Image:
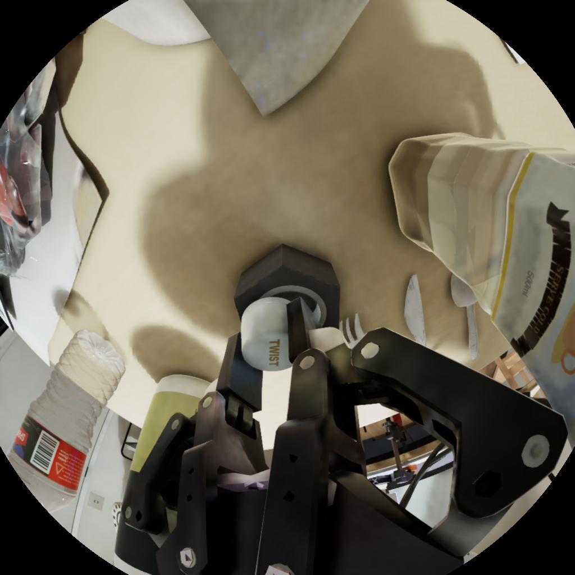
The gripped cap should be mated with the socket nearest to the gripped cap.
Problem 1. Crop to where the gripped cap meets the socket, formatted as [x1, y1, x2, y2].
[200, 230, 350, 380]
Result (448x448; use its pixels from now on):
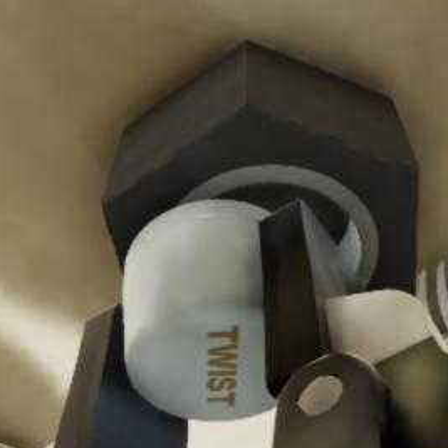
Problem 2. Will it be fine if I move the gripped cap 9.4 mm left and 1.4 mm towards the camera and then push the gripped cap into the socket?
Not yet. That move goes the wrong way. Swing the gripped cap's rear end 5° left, pivoting on its leading end. Move the gripped cap 9.4 mm right and 1.4 mm towards the camera. Then push it straight in.
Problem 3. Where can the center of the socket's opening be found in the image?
[268, 260]
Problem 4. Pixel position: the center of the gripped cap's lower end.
[214, 273]
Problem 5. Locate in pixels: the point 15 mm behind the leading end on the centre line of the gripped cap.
[219, 337]
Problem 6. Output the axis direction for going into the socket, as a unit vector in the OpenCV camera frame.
[-0.02, -0.55, 0.84]
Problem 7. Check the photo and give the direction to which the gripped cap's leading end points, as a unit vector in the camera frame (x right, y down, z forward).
[-0.10, -0.56, 0.83]
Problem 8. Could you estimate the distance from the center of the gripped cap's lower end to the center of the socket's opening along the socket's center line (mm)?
2.0
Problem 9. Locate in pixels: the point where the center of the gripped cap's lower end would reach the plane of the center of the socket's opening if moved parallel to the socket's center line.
[214, 266]
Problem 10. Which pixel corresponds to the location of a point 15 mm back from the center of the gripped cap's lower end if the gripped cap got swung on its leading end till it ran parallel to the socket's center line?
[210, 337]
